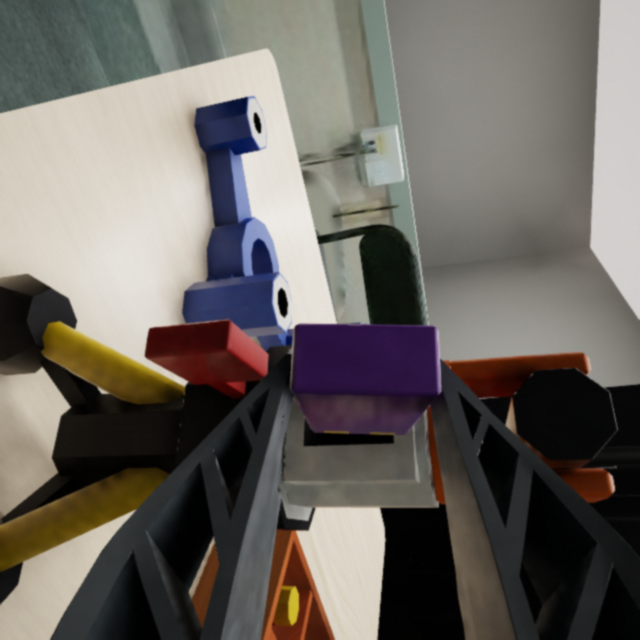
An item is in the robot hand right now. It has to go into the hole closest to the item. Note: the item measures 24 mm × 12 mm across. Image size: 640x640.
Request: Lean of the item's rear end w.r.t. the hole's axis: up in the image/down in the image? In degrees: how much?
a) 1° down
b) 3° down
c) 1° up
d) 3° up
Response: b
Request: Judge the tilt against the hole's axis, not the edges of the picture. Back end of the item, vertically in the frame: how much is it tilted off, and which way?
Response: 3°, down
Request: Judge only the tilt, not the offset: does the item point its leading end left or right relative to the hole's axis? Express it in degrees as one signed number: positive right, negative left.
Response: -13
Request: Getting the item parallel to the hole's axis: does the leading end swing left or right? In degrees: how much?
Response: Right, 13°
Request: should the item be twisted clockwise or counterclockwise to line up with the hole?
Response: counterclockwise
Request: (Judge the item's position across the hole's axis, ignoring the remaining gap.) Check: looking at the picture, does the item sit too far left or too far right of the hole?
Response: Too far right
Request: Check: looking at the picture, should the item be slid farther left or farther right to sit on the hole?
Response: Farther left
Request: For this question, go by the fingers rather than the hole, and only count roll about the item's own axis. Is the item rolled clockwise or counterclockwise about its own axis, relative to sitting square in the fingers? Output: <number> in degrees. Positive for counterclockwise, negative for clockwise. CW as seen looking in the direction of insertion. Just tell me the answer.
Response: 0
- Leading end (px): [359, 410]
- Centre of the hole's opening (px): [347, 420]
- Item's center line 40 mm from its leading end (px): [363, 371]
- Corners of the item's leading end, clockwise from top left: [312, 385], [407, 387], [408, 435], [310, 433]
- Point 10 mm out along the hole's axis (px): [338, 412]
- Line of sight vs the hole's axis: 18°
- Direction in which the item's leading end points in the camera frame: [0.05, 0.34, 0.94]
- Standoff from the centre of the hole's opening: 12.8 mm
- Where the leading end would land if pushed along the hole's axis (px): [369, 420]
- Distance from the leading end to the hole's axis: 6.1 mm
